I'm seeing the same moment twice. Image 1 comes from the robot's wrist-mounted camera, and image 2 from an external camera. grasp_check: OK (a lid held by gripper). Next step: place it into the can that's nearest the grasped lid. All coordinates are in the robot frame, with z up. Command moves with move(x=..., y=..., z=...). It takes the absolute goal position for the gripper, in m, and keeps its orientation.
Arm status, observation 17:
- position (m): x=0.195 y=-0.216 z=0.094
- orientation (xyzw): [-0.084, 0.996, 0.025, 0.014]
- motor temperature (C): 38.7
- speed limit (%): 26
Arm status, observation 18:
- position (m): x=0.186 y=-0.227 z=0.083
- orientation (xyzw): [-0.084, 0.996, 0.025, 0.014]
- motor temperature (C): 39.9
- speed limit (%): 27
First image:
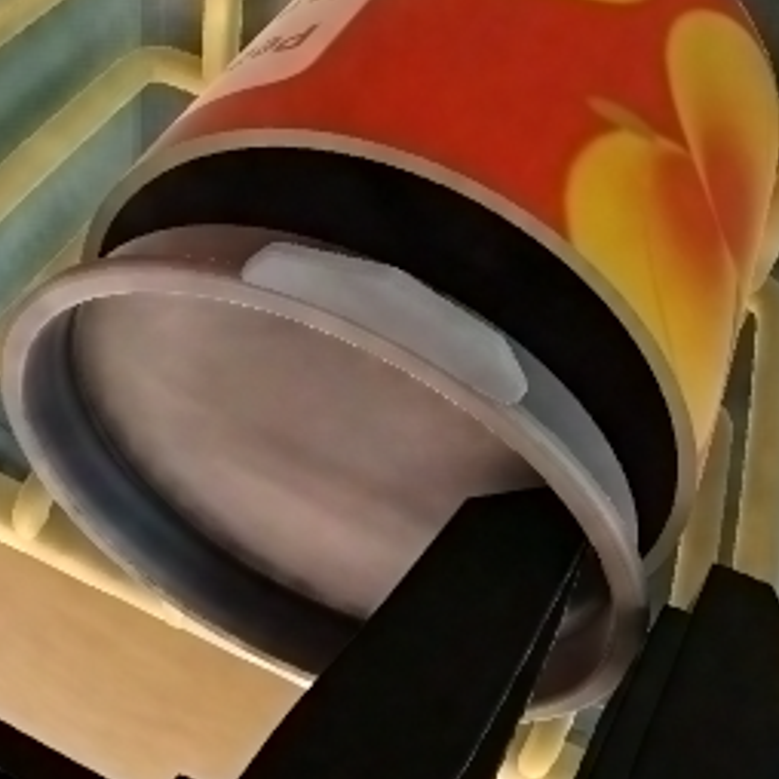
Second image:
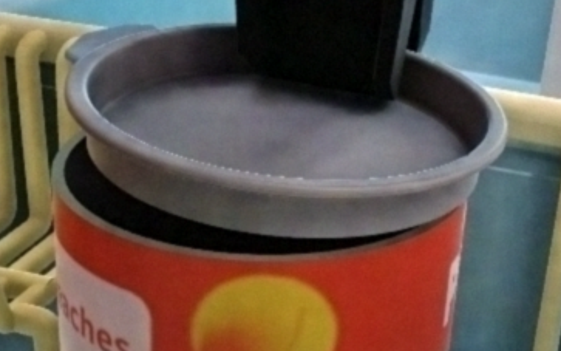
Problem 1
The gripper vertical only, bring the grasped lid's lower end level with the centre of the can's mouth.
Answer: move(x=0.186, y=-0.227, z=0.079)

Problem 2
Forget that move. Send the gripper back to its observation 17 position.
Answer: move(x=0.195, y=-0.216, z=0.094)

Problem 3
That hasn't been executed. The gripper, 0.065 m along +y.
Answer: move(x=0.186, y=-0.162, z=0.083)
